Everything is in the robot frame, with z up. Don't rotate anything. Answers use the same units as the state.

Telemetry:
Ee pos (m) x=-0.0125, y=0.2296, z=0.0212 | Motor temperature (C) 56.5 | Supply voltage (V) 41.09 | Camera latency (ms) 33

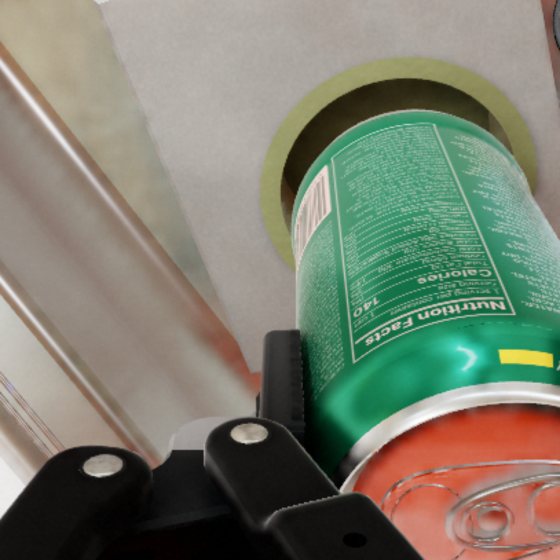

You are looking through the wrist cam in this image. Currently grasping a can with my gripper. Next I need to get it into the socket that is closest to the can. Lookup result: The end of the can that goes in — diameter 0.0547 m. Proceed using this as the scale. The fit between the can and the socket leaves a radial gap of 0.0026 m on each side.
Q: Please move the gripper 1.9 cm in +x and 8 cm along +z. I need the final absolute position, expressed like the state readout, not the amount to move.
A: x=0.0065, y=0.2296, z=0.1012
